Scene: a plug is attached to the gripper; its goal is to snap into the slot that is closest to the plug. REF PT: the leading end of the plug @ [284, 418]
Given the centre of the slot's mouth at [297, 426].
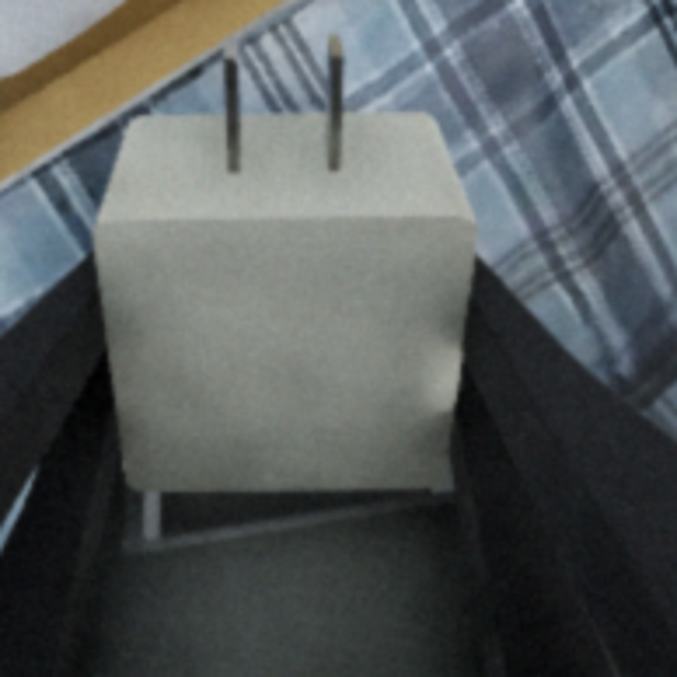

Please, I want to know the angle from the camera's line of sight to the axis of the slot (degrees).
30
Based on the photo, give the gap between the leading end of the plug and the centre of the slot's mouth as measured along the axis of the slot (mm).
3.0
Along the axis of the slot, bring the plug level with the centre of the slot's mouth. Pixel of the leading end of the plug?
[284, 429]
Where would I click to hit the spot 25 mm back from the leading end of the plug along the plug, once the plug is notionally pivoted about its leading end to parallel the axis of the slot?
[283, 309]
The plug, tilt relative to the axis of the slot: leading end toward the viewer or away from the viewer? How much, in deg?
4° toward
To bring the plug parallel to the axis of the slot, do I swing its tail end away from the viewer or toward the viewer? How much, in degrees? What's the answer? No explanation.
4° toward
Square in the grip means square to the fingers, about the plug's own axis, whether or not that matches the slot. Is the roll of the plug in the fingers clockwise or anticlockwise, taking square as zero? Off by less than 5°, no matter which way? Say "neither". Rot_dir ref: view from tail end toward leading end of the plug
neither
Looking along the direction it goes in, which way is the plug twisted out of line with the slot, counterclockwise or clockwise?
It's twisted 7° clockwise out of line.
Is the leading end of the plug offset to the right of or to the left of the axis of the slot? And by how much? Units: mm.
2.0 mm left
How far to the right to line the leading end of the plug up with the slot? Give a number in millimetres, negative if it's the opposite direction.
2.0
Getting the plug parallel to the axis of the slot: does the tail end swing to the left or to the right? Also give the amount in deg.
0°
